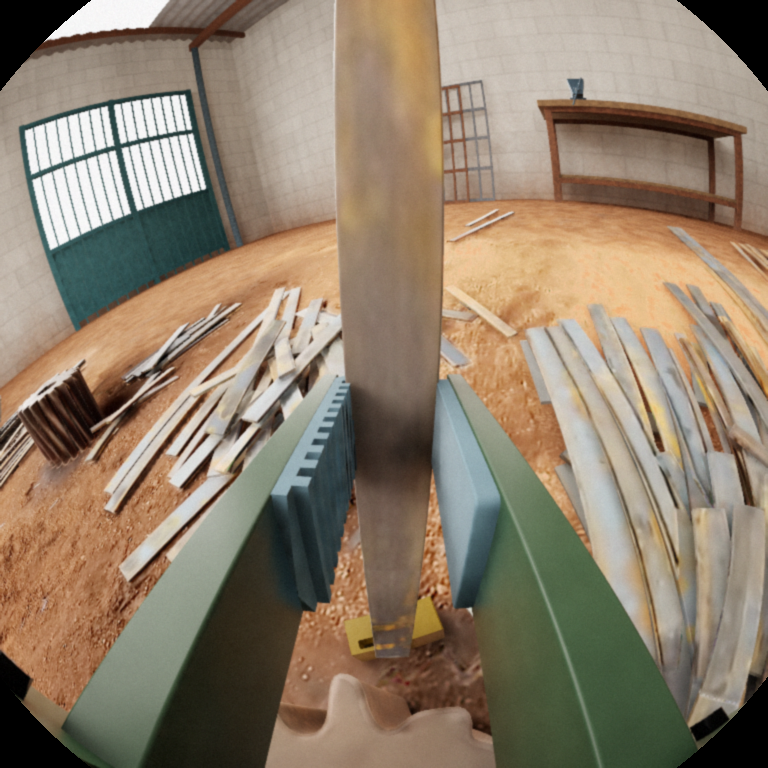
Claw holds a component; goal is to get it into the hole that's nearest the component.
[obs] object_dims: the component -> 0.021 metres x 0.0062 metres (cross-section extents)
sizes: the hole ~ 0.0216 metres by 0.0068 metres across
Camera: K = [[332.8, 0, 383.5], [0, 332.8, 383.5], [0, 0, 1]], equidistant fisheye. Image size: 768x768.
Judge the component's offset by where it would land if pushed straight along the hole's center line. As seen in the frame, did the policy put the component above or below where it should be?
Below

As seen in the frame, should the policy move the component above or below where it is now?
Above
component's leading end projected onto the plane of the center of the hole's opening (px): (394, 655)
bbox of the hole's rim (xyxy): [357, 632, 391, 649]
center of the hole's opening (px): (374, 641)

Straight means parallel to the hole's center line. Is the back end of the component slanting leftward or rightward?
It slants rightward.

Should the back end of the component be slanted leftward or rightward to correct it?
It should be slanted leftward.
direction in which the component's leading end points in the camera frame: [0.02, 0.90, 0.44]
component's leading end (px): (392, 653)
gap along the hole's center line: 7 mm

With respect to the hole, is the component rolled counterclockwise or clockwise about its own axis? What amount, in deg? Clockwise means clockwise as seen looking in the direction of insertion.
clockwise, 13.0°

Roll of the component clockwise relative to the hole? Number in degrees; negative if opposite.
13.0

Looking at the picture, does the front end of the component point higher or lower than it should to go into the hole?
lower
